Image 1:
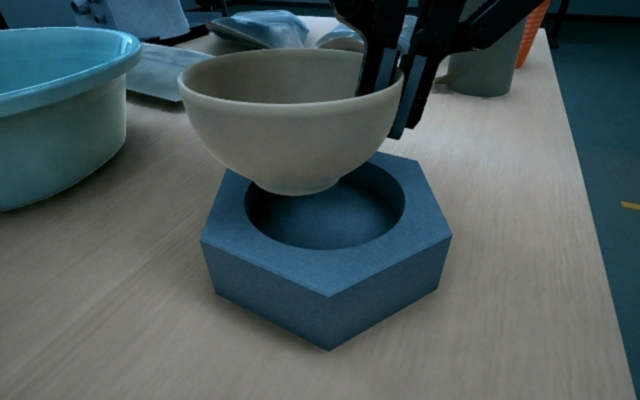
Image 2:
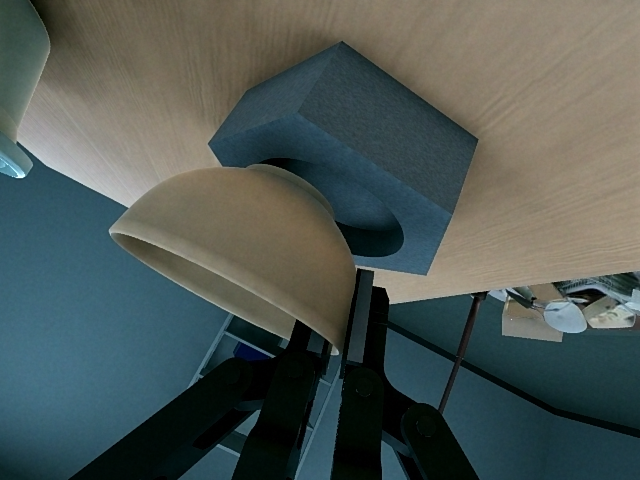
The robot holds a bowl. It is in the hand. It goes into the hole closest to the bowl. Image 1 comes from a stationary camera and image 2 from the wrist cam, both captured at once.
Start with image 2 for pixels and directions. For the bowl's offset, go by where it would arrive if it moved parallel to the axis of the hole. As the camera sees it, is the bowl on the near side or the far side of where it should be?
the near side

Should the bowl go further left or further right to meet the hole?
right

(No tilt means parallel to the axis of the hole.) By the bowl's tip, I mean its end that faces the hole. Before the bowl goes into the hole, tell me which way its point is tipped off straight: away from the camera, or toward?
Away

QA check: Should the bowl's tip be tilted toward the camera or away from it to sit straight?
The tip should be tilted 2.8° toward the camera.
